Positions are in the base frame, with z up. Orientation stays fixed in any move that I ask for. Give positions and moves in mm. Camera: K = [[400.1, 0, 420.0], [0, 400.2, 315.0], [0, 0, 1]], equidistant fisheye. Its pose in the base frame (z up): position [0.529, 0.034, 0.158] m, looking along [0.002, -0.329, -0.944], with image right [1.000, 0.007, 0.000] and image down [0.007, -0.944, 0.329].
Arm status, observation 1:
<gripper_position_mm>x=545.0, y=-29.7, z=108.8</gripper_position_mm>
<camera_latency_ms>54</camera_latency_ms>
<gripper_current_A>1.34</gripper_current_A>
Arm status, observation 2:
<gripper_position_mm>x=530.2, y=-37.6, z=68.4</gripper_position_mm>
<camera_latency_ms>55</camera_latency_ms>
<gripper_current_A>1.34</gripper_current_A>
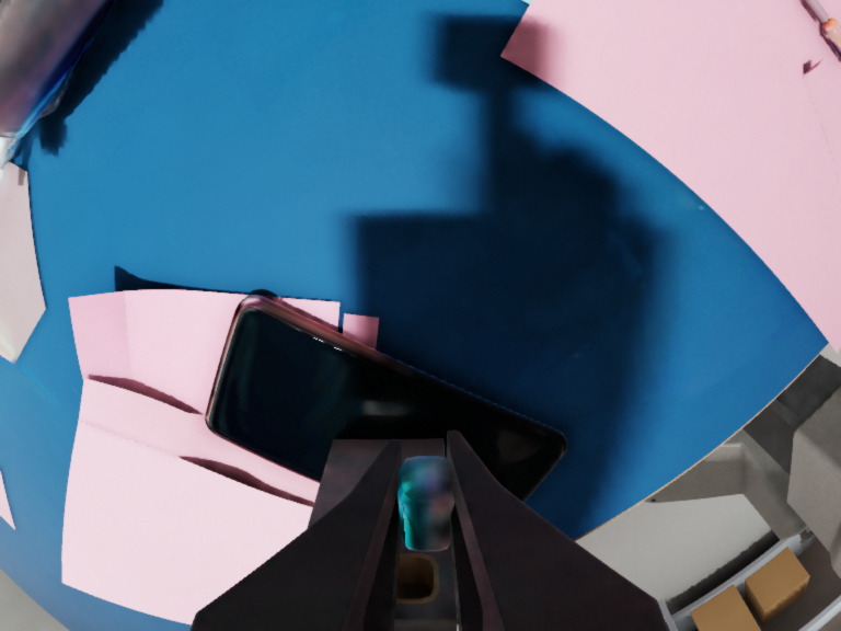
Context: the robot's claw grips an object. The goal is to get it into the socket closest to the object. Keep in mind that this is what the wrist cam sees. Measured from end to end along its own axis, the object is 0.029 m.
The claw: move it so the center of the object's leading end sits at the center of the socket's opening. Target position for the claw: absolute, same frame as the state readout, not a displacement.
x=524.7, y=-53.2, z=73.5
